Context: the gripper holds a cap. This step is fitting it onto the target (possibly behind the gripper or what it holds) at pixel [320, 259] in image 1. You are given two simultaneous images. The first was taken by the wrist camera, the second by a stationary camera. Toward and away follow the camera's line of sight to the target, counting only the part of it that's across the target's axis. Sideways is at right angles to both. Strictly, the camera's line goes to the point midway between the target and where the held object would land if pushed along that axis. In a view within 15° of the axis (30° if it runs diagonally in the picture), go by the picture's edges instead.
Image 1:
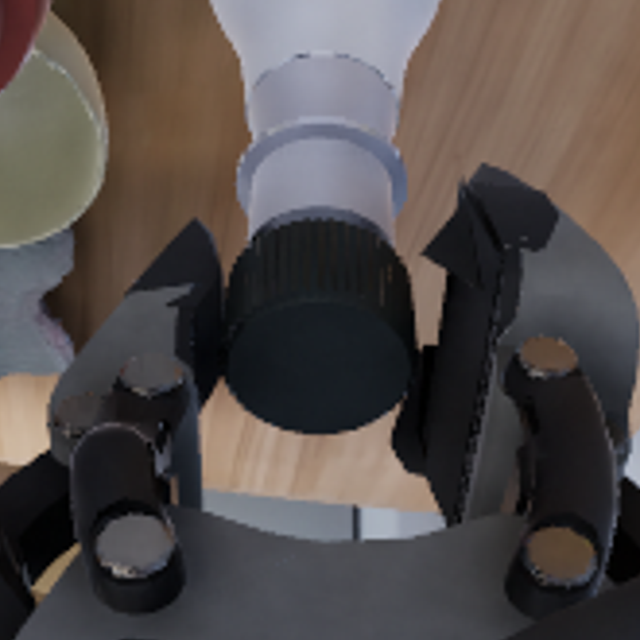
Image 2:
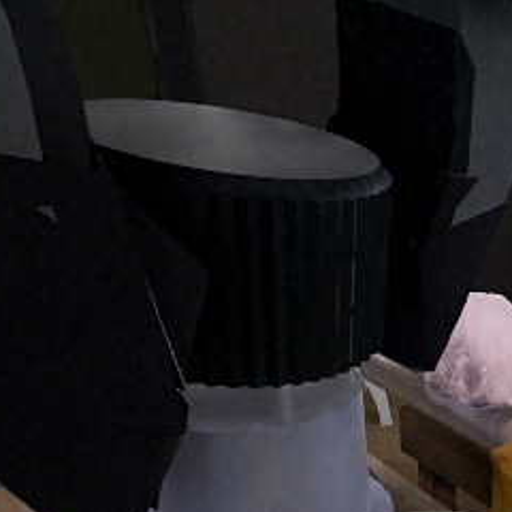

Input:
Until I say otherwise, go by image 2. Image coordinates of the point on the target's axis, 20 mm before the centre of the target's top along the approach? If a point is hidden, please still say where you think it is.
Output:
(221, 209)
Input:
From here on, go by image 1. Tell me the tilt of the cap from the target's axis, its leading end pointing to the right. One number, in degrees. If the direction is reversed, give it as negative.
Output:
-0.2
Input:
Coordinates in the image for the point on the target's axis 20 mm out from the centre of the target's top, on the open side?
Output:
(319, 350)
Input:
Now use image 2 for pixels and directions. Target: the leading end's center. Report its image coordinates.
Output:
(242, 322)
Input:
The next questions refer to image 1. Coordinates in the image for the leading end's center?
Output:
(319, 293)
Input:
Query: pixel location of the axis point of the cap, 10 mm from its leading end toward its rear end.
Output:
(319, 332)
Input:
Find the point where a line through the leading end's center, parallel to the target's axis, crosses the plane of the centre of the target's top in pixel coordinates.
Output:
(319, 258)
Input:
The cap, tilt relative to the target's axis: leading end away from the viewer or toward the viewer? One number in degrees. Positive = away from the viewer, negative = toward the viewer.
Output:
10.0
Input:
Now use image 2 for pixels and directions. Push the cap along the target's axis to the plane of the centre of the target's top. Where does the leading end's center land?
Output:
(252, 387)
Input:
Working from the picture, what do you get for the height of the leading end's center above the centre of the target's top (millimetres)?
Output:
8.0
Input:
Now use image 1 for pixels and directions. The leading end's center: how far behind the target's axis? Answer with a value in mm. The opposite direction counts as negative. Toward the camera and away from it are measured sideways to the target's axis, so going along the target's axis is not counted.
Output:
-0.3
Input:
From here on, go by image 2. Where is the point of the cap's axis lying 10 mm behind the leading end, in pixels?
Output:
(236, 234)
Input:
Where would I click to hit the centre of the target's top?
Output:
(250, 387)
